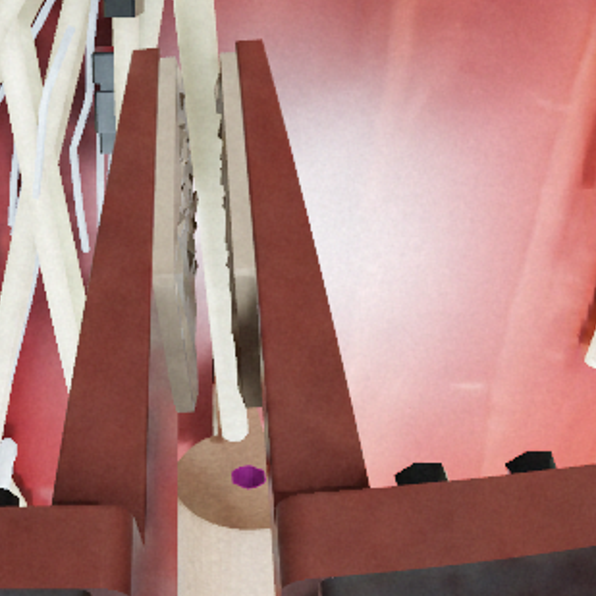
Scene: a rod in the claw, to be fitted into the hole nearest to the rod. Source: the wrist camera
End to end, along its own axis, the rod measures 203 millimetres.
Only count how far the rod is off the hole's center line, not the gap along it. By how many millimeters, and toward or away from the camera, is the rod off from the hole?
3.4 mm away from the camera.

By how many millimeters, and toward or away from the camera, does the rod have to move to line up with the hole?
3.4 mm toward the camera.

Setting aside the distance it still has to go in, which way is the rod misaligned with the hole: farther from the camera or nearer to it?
Farther

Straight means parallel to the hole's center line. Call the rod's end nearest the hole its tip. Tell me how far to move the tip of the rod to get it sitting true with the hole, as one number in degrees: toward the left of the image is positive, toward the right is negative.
3°

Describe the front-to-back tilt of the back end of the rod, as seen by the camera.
Leaning toward the camera

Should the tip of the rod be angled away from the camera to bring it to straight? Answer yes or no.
no

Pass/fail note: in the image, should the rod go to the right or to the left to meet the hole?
To the right
